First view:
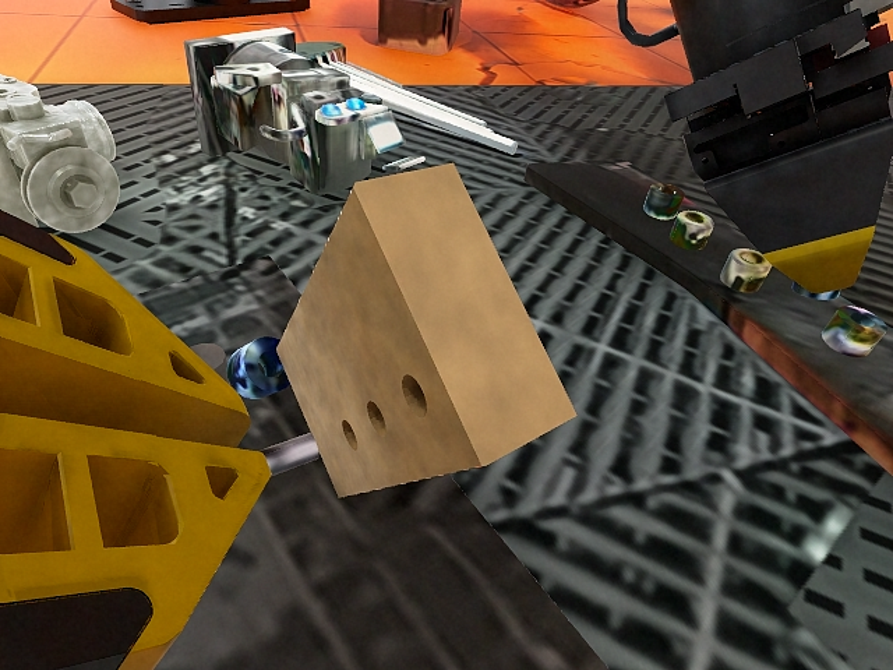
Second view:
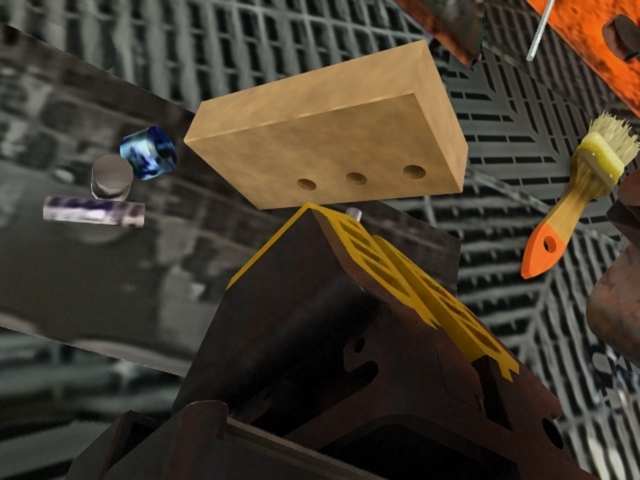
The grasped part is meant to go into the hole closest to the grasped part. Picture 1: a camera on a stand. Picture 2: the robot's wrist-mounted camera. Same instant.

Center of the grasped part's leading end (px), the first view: (313, 445)
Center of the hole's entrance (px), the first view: (376, 418)
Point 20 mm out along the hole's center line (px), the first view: (280, 461)
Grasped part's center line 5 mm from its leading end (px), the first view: (287, 455)
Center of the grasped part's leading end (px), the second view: (354, 211)
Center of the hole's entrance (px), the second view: (356, 178)
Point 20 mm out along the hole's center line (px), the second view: (343, 227)
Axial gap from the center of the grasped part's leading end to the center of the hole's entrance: 14 mm
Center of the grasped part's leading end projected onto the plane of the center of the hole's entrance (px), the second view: (362, 178)
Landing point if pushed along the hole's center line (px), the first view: (380, 416)
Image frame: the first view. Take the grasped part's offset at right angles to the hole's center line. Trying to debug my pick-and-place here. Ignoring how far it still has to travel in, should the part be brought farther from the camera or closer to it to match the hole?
Farther
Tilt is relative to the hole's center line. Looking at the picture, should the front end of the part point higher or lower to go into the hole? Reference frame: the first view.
higher
